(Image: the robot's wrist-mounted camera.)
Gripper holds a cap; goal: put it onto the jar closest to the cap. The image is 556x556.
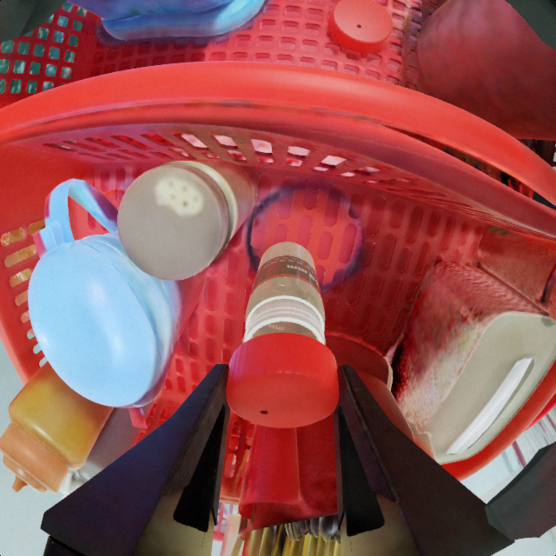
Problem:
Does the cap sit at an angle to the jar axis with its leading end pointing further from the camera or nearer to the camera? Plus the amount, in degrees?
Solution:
Nearer, 9 degrees
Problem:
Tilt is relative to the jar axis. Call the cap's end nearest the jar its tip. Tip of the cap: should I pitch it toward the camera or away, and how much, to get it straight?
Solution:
Away, 9°
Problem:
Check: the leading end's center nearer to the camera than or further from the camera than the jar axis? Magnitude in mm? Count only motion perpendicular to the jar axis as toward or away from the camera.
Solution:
Further, 2.3 mm
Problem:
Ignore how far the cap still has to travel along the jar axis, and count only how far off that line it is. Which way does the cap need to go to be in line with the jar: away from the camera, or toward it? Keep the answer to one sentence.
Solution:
It needs to go toward the camera.
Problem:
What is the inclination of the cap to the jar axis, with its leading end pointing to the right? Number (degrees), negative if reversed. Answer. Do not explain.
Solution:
-1
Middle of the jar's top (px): [284, 352]
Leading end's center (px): [283, 369]
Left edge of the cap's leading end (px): [230, 367]
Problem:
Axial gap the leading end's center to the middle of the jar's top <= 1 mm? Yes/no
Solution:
No
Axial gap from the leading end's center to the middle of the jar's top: 8.4 mm
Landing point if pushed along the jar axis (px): [283, 356]
